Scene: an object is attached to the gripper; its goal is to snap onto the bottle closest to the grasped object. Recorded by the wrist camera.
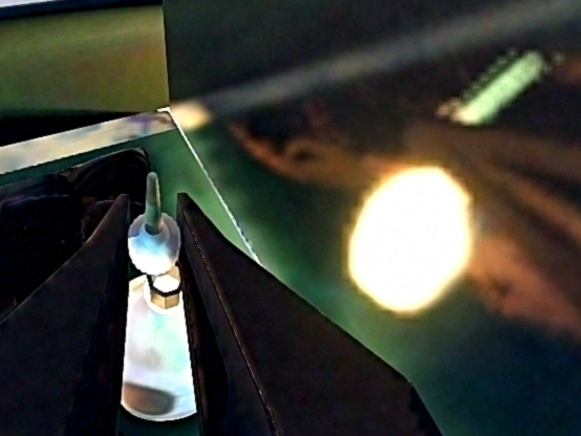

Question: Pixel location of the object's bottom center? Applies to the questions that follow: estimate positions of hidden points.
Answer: (154, 247)

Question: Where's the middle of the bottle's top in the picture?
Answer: (166, 276)

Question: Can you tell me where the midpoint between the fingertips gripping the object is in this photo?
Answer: (153, 208)

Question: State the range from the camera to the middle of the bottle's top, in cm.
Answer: 12.1 cm

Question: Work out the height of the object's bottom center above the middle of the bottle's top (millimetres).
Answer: 4 mm

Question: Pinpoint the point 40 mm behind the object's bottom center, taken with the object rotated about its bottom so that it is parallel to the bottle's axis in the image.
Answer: (152, 156)

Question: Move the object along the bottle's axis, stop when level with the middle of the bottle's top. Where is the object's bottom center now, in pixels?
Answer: (154, 254)

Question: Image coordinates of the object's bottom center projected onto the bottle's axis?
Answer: (166, 269)

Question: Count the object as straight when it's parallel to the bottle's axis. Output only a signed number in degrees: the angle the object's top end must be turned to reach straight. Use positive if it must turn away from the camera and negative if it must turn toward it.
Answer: 14

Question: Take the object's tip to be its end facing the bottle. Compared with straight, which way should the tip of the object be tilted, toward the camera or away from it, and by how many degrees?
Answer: Toward the camera, 14°

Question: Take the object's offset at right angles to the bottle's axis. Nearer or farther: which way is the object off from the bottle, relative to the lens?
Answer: Farther

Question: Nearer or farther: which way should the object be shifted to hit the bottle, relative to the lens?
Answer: Nearer

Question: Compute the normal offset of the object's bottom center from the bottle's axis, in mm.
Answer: 8 mm
